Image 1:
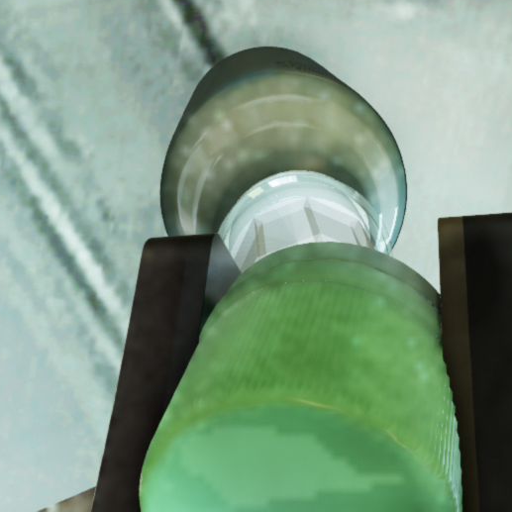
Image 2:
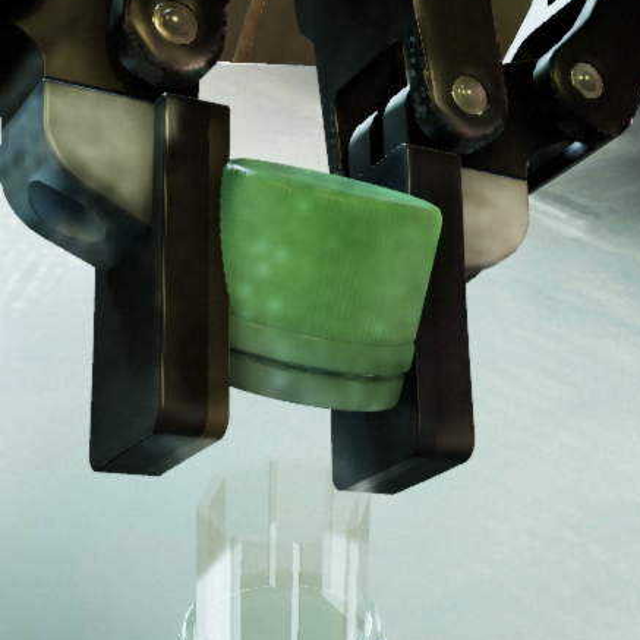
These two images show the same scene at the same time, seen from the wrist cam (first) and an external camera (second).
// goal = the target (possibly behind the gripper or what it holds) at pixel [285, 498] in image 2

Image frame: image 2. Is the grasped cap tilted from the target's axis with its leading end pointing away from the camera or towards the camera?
Towards

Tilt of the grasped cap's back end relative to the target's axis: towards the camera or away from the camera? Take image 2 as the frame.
Away

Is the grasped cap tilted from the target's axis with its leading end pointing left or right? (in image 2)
Left

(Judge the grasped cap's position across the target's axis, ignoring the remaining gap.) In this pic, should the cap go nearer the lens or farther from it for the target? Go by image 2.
Farther

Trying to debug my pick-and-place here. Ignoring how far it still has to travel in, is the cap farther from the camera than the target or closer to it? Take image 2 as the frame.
Closer

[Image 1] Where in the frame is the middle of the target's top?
(316, 319)

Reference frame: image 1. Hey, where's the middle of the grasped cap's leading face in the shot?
(337, 352)

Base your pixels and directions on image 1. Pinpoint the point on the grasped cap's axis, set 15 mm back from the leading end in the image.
(311, 458)

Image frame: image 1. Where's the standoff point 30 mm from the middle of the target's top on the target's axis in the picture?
(349, 443)

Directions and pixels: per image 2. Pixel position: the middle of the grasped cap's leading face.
(289, 379)

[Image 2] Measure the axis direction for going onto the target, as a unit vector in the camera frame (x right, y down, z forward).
[-0.09, 0.91, 0.42]

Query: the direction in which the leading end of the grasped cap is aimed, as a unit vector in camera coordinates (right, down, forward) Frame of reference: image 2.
[-0.24, 0.96, 0.11]

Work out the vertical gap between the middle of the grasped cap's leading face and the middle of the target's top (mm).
17.6

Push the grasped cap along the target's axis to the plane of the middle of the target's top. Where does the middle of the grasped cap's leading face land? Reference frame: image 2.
(287, 512)

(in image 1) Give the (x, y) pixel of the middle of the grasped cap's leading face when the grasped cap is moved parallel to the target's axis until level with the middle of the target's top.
(319, 293)
